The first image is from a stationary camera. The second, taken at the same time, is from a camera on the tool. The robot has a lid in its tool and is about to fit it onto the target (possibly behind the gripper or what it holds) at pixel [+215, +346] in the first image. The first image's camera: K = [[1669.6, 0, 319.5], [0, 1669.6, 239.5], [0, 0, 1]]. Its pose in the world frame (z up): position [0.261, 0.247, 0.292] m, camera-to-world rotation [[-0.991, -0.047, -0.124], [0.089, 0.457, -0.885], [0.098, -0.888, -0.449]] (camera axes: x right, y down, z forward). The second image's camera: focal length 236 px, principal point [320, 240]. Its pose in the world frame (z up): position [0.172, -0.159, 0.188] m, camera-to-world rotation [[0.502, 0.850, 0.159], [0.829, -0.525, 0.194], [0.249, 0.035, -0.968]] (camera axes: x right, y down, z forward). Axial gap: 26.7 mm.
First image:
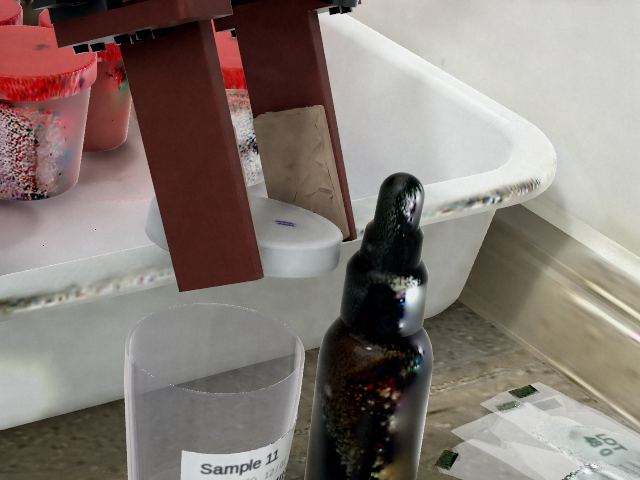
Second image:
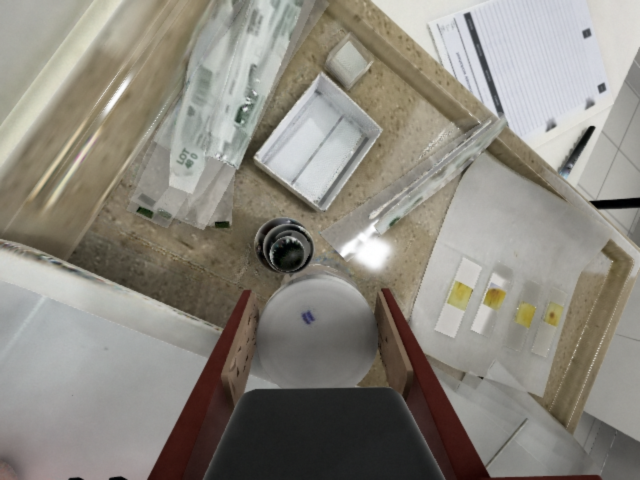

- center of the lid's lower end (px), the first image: [241, 246]
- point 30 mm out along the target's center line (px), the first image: [223, 250]
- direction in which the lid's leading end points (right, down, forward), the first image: [-0.19, 0.95, 0.25]
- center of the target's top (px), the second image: [324, 310]
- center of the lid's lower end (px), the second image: [317, 331]
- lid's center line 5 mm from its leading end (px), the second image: [317, 336]
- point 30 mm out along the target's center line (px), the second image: [341, 331]
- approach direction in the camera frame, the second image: [-0.25, -0.03, 0.97]
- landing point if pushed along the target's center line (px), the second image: [306, 312]
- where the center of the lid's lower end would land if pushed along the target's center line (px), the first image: [234, 330]
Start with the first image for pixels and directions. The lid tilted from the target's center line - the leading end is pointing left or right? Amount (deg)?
left, 6 degrees
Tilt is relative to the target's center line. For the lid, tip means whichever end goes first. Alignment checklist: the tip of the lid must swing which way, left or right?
right
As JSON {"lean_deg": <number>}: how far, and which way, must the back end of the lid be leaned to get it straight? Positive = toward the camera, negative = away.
{"lean_deg": 12}
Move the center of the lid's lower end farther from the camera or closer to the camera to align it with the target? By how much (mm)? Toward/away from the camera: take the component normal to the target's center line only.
closer, 9.9 mm
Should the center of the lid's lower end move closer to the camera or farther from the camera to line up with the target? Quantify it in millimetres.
closer, 9.9 mm
